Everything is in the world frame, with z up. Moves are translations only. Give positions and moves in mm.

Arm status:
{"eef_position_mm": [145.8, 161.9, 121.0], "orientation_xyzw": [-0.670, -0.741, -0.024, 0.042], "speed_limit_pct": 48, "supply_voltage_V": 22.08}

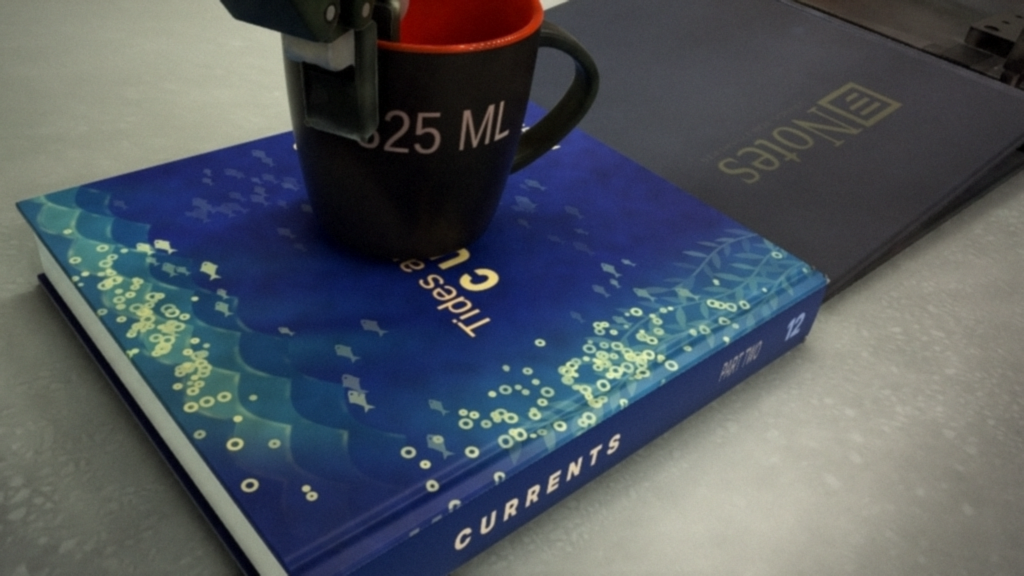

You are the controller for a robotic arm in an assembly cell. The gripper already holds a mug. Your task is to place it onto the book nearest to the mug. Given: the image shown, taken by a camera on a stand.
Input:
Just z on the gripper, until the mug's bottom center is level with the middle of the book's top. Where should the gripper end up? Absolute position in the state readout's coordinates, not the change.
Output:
[145.8, 161.9, 116.4]
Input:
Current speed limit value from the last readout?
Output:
48%
